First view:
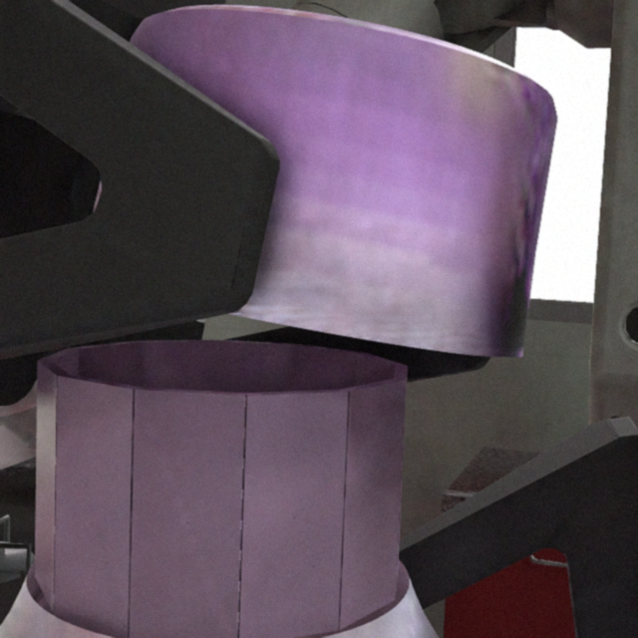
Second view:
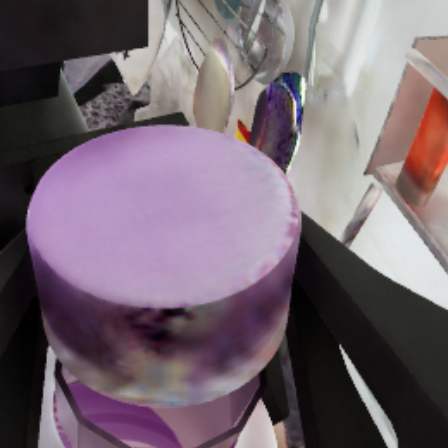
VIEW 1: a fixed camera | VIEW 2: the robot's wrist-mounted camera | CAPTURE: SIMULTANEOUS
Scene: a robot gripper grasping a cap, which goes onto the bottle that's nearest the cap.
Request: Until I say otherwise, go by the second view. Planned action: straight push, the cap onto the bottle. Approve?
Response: No. Tilt the cap's upper end 8° right and 3° closer to the camera, pivoting on its lower end. Move the cap 2 mm right and 10 mm closer to the camera. Then slide it straight on.
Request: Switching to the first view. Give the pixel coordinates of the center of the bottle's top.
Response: [226, 362]
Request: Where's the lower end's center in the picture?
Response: [300, 317]
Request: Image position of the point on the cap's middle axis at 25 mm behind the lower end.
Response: [342, 92]
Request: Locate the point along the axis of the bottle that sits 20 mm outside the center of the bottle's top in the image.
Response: [232, 188]
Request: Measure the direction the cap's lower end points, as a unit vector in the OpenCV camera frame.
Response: [-0.18, 0.98, 0.04]
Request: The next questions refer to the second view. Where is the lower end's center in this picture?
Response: [165, 301]
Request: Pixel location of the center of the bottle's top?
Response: [163, 358]
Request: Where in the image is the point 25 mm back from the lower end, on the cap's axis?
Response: [163, 211]
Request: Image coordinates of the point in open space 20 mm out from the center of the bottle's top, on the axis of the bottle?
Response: [177, 306]
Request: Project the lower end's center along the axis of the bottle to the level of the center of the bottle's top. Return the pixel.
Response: [161, 317]
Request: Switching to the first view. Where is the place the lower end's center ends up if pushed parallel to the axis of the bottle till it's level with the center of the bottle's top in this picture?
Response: [298, 372]
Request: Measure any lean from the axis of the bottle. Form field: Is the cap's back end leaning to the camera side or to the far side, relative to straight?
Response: The back end leans 3° to the far side.
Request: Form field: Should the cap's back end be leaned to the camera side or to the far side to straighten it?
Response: The back end should be leaned 3° to the camera side.
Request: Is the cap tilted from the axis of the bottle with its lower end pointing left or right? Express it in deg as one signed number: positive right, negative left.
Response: -8
